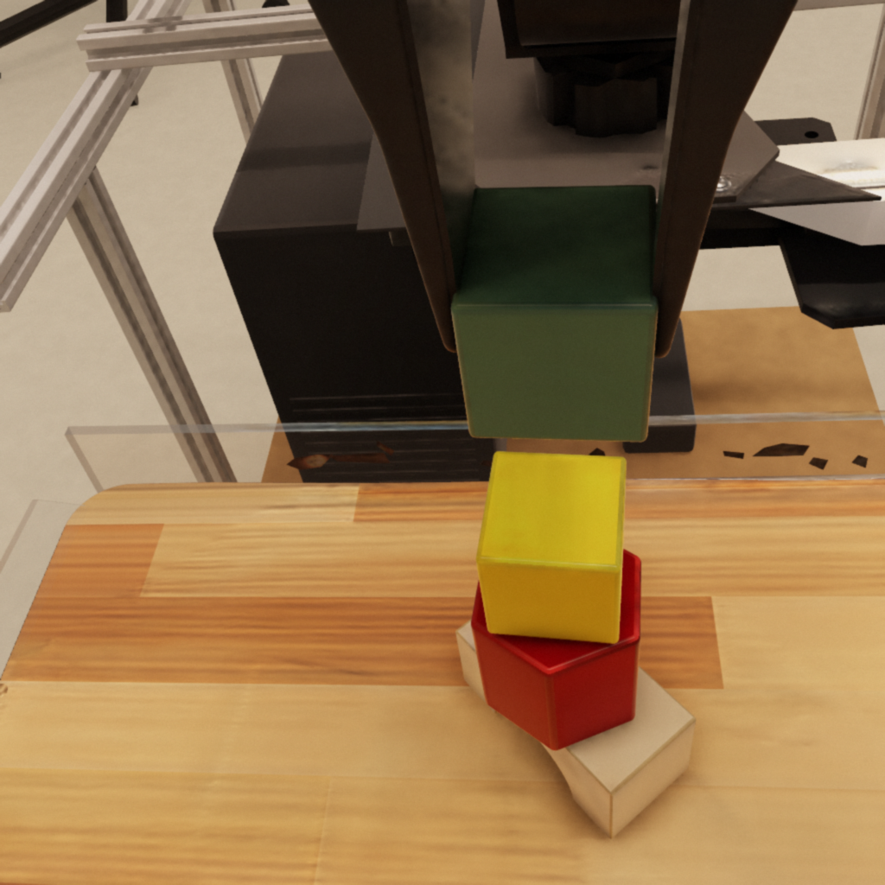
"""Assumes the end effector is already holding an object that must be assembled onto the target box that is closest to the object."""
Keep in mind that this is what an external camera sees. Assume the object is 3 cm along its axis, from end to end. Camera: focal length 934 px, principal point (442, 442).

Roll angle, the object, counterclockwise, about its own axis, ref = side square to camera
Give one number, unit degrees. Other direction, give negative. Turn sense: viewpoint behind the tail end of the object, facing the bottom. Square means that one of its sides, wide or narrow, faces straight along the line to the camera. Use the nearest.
-4

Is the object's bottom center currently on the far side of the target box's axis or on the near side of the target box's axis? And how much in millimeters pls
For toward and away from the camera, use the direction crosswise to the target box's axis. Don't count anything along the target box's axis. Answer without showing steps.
2 mm to the near side

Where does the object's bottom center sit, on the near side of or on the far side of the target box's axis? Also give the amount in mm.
2 mm to the near side

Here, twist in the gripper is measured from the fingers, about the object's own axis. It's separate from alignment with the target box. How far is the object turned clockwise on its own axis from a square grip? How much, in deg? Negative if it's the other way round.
-1

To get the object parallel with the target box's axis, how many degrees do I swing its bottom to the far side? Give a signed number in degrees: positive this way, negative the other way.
-3

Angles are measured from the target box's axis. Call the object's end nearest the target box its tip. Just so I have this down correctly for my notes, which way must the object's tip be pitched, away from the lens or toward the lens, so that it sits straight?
Toward

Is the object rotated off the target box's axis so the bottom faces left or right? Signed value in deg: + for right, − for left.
0

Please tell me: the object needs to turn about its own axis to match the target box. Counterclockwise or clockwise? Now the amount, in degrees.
2° clockwise

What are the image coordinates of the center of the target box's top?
(552, 505)

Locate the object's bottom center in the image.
(561, 378)

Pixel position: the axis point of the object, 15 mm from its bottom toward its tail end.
(559, 315)

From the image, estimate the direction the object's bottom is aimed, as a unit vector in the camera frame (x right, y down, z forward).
[0.12, 0.63, 0.77]

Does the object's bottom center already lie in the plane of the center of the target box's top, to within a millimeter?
no

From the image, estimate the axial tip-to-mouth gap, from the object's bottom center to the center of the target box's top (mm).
38

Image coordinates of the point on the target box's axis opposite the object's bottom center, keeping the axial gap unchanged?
(544, 370)

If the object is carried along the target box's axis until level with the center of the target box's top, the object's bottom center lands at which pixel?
(566, 512)
